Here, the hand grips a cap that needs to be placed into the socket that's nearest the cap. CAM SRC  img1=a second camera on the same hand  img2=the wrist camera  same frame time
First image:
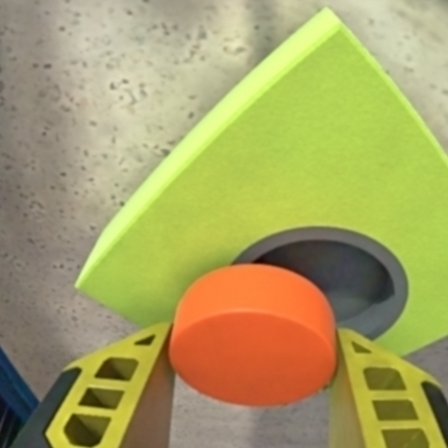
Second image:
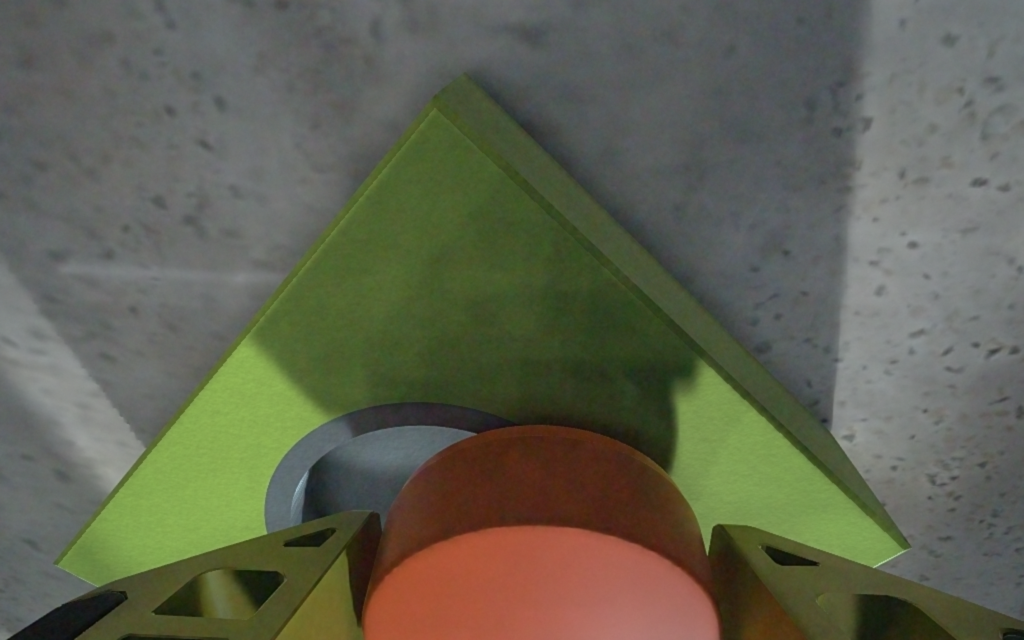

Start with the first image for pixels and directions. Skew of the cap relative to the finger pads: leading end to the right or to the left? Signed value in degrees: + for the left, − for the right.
-1
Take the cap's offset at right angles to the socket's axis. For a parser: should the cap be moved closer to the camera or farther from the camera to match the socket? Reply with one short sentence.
It should be moved closer to the camera.
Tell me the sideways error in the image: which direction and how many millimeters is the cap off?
Left, 19.3 mm
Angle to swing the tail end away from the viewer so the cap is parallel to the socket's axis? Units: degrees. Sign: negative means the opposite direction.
1
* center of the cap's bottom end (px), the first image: [255, 321]
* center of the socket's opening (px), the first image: [315, 301]
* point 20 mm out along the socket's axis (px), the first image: [316, 352]
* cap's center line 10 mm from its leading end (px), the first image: [253, 345]
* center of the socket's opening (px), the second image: [434, 540]
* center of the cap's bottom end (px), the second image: [540, 541]
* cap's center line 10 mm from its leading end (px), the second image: [540, 595]
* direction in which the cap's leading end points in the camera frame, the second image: [0.05, -0.49, 0.87]
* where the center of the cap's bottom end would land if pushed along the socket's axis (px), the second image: [540, 519]
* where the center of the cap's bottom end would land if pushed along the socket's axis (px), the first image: [256, 310]
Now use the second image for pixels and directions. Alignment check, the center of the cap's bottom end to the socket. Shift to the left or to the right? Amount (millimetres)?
18.3 mm left
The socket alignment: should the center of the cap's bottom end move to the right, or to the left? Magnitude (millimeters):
18.3 mm left
